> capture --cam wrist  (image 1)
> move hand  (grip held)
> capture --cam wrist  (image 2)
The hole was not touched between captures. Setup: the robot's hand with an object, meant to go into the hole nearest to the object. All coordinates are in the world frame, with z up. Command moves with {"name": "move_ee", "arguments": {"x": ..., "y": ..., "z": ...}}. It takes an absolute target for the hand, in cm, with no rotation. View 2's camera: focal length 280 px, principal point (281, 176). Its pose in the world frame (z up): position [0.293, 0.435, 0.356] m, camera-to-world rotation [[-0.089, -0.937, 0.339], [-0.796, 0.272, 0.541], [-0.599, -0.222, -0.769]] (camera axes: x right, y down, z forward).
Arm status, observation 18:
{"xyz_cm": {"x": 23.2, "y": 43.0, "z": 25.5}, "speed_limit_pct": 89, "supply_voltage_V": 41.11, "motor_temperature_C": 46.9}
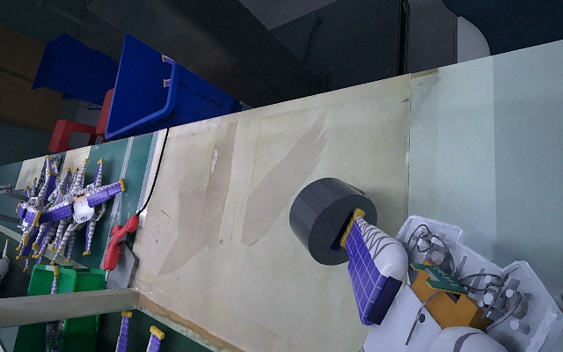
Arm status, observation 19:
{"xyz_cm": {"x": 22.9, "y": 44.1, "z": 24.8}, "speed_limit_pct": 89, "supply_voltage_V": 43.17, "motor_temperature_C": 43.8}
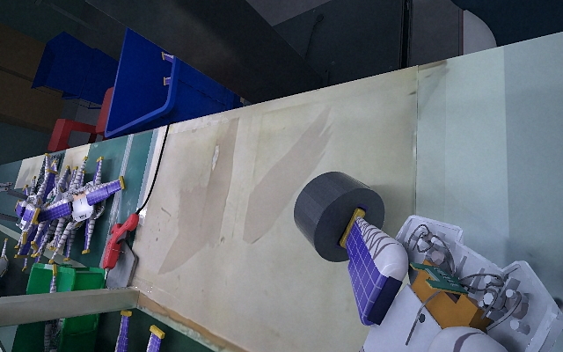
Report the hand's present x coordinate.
22.9
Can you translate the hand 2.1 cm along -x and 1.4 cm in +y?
{"name": "move_ee", "arguments": {"x": 20.8, "y": 45.5, "z": 24.8}}
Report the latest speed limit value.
89%
